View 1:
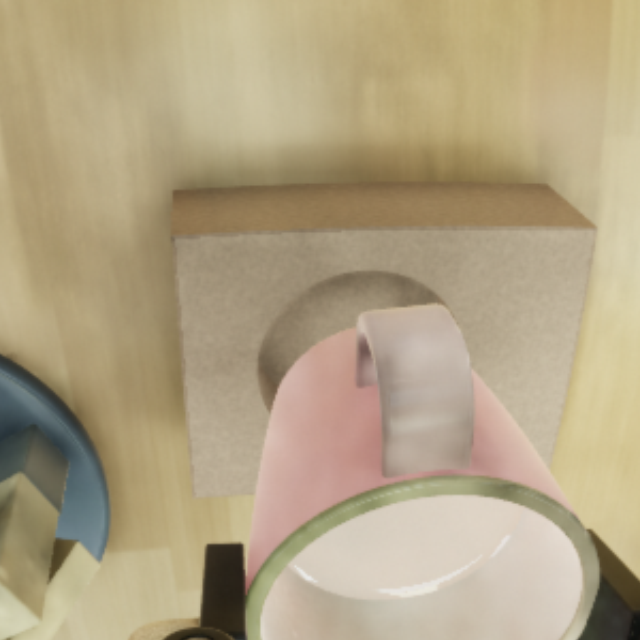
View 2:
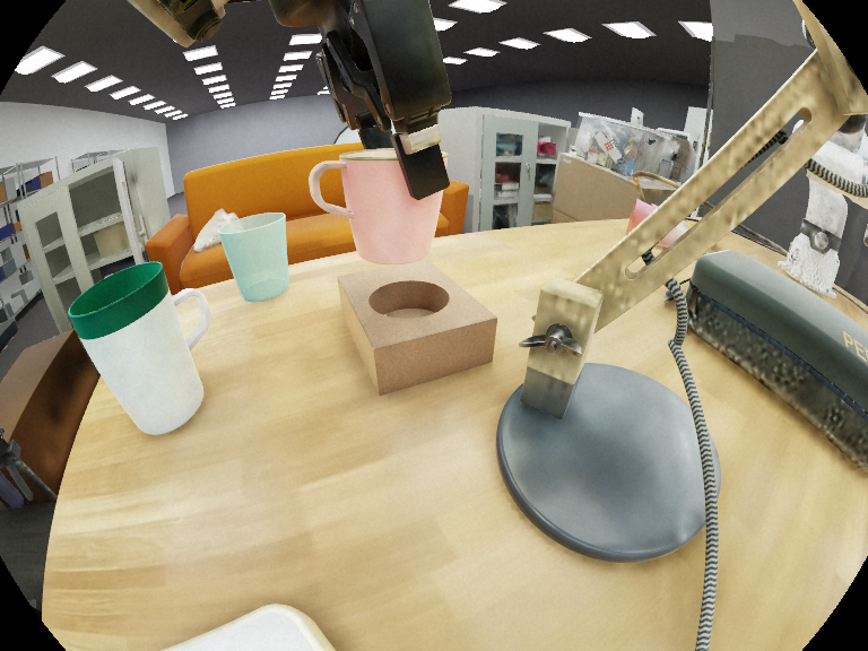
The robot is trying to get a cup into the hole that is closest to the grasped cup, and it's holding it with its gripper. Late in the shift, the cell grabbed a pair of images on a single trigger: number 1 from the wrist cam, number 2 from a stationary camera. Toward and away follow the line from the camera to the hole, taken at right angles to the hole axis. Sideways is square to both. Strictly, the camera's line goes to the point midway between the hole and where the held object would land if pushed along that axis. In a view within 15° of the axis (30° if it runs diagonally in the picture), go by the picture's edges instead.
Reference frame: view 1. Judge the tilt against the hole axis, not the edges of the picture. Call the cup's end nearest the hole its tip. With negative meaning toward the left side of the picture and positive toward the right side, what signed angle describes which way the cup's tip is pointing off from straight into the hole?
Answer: +3°
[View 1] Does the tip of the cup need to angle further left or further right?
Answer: Further left
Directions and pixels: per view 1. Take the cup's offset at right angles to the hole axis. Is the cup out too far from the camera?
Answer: No
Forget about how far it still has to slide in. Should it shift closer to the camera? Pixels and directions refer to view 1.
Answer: No
